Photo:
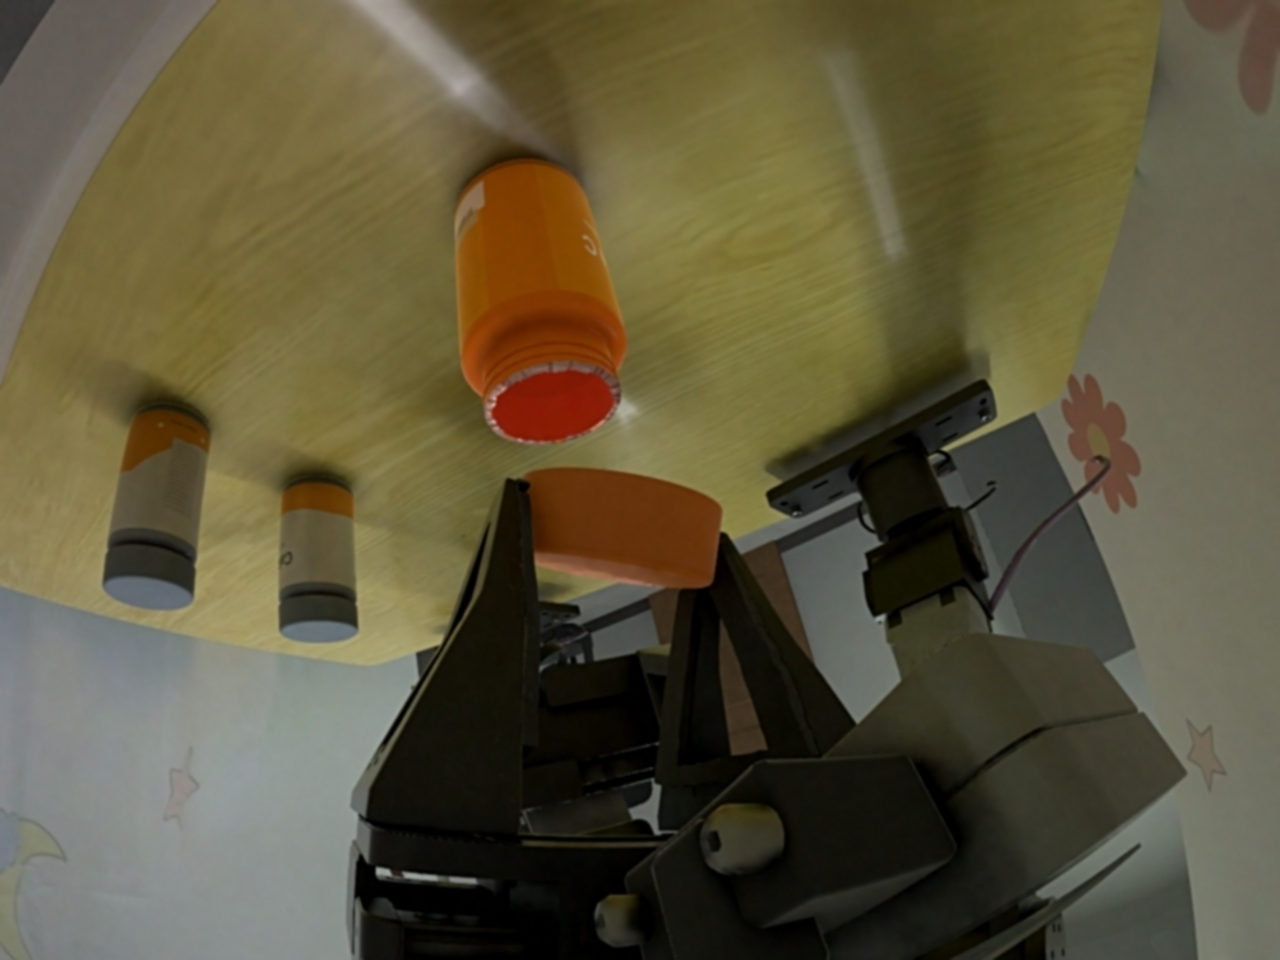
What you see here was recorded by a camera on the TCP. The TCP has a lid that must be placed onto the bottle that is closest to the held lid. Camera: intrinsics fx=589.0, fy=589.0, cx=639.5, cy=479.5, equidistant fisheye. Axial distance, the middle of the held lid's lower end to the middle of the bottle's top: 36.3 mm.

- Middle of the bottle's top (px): [554, 408]
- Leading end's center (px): [621, 498]
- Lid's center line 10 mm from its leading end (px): [615, 537]
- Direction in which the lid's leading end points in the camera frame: [0.15, -0.96, 0.26]
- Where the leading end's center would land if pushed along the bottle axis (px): [594, 382]
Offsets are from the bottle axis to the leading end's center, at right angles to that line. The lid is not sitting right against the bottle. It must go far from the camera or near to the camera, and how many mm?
Far from the camera, by 8.5 mm.
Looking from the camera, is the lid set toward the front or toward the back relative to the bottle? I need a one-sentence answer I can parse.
It is set toward the front.
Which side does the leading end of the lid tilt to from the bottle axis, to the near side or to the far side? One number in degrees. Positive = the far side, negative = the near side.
-11.9
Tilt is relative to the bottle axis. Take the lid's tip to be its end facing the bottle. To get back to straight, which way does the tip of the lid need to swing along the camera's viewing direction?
Away from the camera
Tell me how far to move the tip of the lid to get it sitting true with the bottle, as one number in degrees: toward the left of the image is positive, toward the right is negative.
21.3°
